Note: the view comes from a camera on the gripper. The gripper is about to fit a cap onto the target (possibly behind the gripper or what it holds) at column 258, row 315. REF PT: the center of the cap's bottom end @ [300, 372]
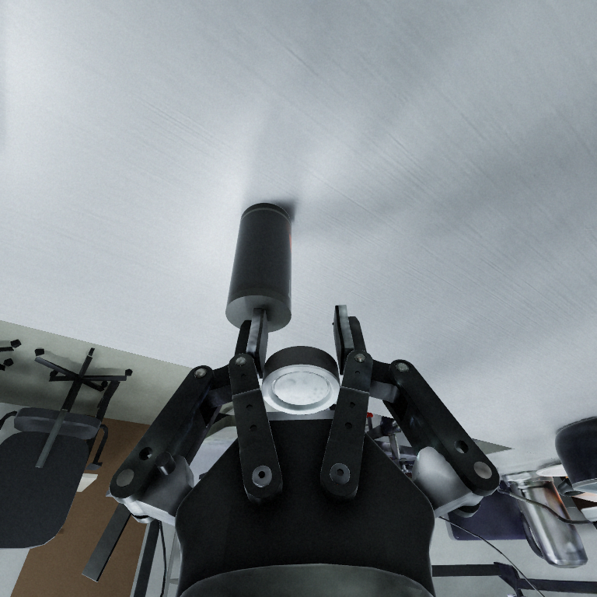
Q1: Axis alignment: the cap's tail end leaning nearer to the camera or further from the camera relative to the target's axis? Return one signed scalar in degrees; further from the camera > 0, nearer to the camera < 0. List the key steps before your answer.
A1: If it were straight, the cap would be seen about 65° from end-on
It's seen about 51° from end-on
Its tail end leans 65 - 51 = 14° nearer to the camera, so its leading end points further from the camera
Final answer: -14
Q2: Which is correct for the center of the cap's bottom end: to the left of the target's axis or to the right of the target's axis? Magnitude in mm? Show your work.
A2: Leading end at [300, 372], target at [258, 315]
Gap along the axis ≈ 37.5 mm
Pushed straight on, it lands at [299, 315]
Its miss has a component of 41.1 px to the right
Scale that way ≈ 1.63 px/mm
Offset = 41.1 / 1.63 = 25.2 mm
Final answer: right, 25.2 mm
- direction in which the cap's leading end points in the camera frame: [0.00, -0.60, 0.80]
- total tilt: 14°
